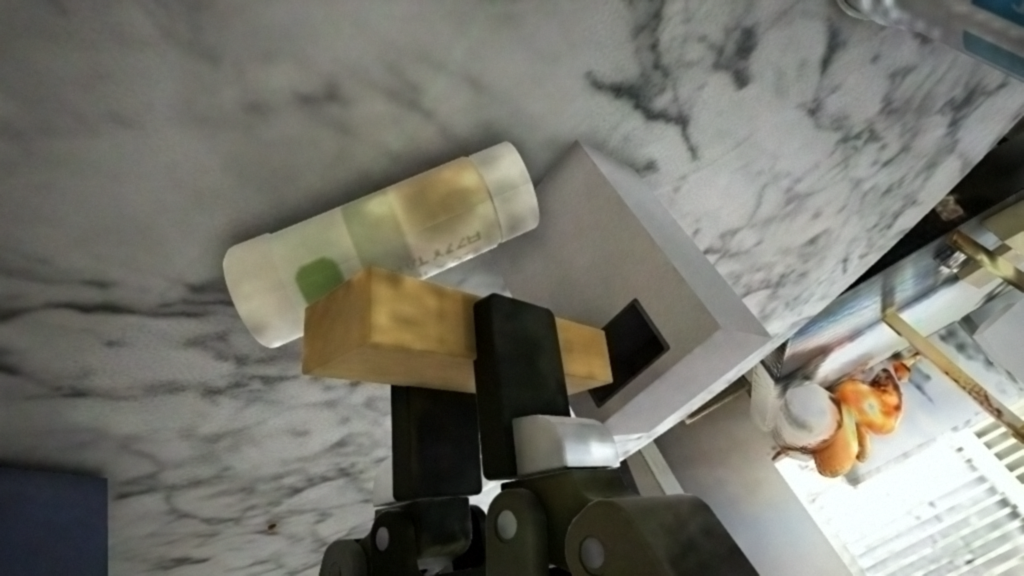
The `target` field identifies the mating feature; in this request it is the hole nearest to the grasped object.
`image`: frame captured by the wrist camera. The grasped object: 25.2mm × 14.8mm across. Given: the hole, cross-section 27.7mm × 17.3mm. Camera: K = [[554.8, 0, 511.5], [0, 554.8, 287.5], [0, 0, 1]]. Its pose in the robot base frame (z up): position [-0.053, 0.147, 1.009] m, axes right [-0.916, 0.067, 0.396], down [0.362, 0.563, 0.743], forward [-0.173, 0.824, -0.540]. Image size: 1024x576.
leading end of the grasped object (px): [573, 367]
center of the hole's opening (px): [616, 353]
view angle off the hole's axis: 34°
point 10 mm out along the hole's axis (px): [597, 351]
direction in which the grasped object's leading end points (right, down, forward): [0.70, 0.21, 0.68]
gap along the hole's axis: 17 mm
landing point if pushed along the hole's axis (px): [607, 369]
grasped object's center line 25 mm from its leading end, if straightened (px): [511, 363]
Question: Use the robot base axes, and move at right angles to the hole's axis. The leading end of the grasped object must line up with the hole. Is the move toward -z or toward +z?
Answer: -z
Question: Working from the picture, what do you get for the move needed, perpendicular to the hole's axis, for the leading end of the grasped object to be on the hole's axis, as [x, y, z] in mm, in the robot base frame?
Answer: [-3.8, -3.8, -1.9]
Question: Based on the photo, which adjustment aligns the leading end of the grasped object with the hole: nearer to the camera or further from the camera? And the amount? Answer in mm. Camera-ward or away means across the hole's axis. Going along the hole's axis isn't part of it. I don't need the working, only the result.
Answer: nearer, 3 mm
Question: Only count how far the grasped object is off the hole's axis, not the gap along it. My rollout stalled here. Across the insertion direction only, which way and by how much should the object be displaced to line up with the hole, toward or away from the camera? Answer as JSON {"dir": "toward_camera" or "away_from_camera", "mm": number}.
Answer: {"dir": "toward_camera", "mm": 3}
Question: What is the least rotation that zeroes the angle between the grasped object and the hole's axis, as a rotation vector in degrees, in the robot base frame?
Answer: [-3, -3, 3]
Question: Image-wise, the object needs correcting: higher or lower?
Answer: Higher
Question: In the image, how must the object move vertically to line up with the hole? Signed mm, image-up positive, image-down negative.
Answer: +5 mm
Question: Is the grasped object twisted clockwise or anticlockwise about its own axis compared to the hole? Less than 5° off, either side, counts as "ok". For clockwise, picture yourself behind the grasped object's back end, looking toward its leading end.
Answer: clockwise
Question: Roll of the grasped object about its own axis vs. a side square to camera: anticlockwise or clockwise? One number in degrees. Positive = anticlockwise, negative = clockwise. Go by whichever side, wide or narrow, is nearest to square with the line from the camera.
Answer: 23
